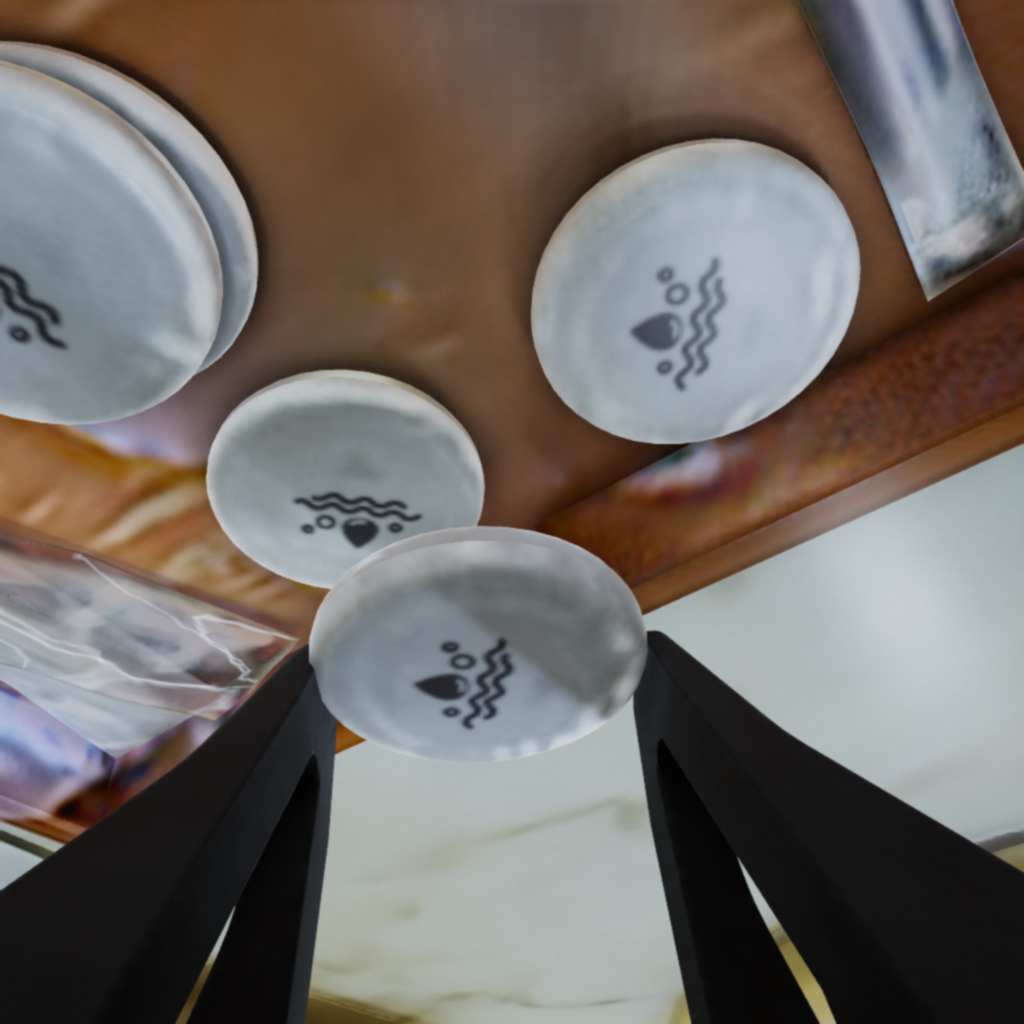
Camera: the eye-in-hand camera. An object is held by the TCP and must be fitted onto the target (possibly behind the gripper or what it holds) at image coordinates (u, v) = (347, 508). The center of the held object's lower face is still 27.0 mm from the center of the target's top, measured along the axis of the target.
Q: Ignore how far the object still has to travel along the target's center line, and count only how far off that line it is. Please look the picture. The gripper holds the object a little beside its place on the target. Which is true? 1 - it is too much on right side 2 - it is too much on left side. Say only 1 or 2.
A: 1
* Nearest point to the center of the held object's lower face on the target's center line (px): (331, 648)
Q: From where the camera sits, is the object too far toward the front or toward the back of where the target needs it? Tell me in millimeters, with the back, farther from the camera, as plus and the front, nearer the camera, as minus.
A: -3.7 mm
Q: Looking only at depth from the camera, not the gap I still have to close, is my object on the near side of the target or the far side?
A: It's on the near side.
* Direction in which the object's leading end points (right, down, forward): [-0.06, -0.70, 0.71]
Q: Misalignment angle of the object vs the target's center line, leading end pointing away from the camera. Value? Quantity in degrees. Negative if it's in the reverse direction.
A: -0.1
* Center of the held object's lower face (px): (478, 633)
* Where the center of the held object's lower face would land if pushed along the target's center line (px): (472, 495)
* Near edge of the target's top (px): (343, 398)
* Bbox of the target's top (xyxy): [208, 400, 478, 594]
